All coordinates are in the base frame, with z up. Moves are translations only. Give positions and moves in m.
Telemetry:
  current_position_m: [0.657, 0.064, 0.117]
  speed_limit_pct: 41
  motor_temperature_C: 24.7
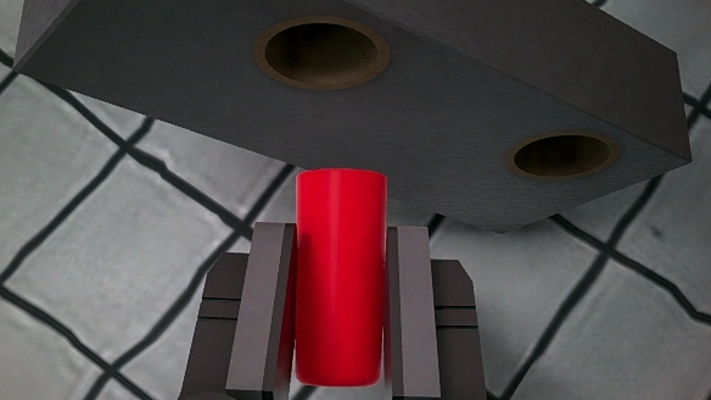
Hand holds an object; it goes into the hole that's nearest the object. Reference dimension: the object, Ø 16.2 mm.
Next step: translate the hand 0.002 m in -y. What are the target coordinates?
[0.657, 0.062, 0.117]
